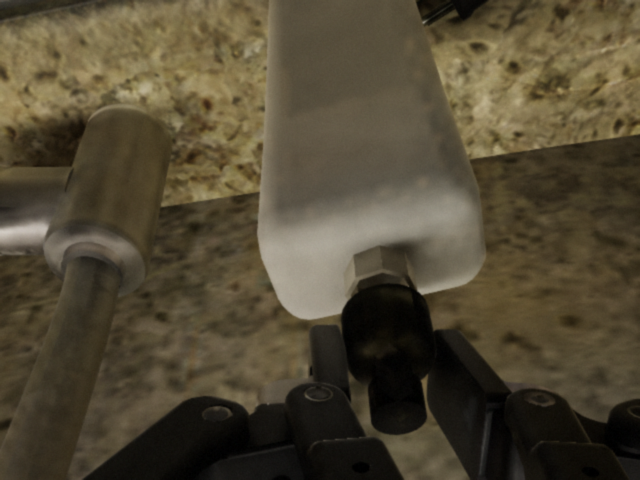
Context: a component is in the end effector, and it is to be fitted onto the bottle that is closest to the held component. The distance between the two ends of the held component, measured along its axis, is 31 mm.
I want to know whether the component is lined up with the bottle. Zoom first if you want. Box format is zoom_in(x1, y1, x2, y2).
zoom_in(220, 230, 460, 470)
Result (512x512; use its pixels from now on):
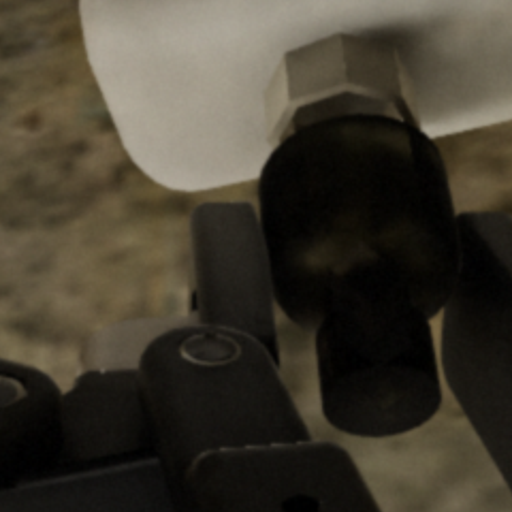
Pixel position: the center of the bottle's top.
(344, 136)
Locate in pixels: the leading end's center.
(351, 181)
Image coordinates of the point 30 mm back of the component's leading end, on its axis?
(381, 401)
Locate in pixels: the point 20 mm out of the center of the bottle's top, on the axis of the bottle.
(360, 262)
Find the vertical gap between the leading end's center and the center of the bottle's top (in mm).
9.2 mm
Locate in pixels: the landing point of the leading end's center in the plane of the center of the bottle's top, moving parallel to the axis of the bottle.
(344, 126)
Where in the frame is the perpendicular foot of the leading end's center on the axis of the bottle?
(351, 191)
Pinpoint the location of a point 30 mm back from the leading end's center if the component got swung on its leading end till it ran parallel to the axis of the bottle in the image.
(379, 396)
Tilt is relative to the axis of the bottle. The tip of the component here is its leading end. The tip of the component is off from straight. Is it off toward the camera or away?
toward
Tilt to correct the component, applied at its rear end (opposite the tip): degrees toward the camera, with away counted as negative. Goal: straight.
2.0°
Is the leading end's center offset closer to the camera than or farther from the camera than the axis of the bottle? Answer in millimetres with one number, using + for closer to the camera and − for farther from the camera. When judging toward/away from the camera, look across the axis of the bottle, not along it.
+1.9
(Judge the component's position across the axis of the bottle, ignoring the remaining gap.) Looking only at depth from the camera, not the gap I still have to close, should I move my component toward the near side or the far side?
Toward the far side.
